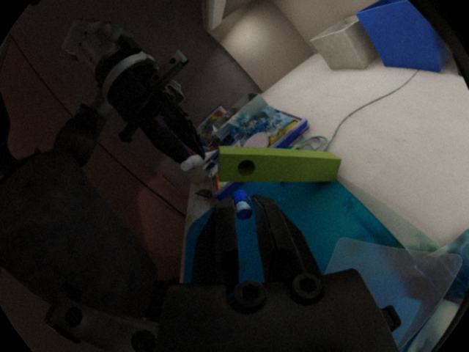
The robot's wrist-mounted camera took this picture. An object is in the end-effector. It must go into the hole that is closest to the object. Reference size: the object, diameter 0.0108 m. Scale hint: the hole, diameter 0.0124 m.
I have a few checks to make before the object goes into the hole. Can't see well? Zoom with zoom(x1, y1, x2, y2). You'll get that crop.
zoom(180, 140, 280, 240)
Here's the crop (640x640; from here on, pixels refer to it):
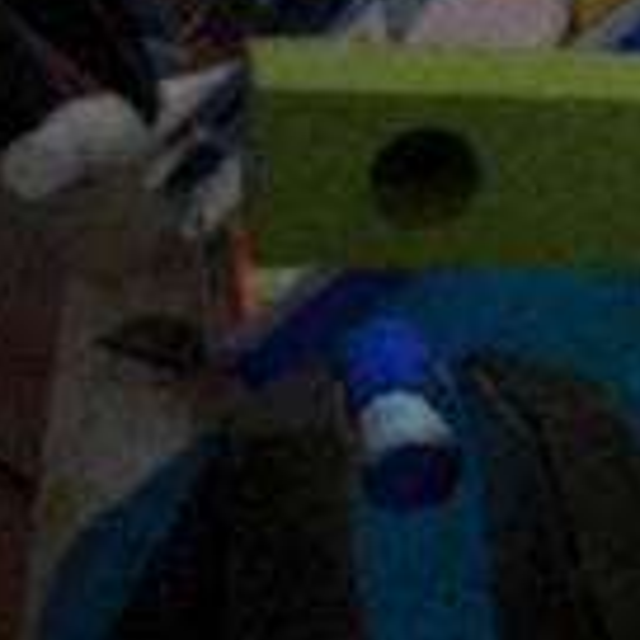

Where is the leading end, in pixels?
(384, 363)

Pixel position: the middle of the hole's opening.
(424, 180)

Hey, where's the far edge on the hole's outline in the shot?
(442, 227)

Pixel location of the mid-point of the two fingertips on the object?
(401, 377)

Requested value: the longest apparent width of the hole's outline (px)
114 px

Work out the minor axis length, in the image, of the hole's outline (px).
101 px

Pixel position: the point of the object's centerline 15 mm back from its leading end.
(406, 449)

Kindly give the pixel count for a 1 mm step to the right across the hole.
9.2

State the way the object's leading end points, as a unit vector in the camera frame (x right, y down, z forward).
[-0.10, -0.41, 0.91]

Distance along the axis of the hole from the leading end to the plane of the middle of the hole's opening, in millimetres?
19.0 mm

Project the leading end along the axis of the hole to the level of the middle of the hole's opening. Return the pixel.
(356, 271)

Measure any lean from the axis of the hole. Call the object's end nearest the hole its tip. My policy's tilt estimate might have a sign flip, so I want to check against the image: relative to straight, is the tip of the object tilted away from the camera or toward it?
The tip is tilted away from the camera.

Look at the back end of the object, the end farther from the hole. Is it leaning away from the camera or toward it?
Toward it

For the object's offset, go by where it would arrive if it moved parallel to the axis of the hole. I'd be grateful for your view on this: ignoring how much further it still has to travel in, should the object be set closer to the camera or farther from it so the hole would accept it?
closer
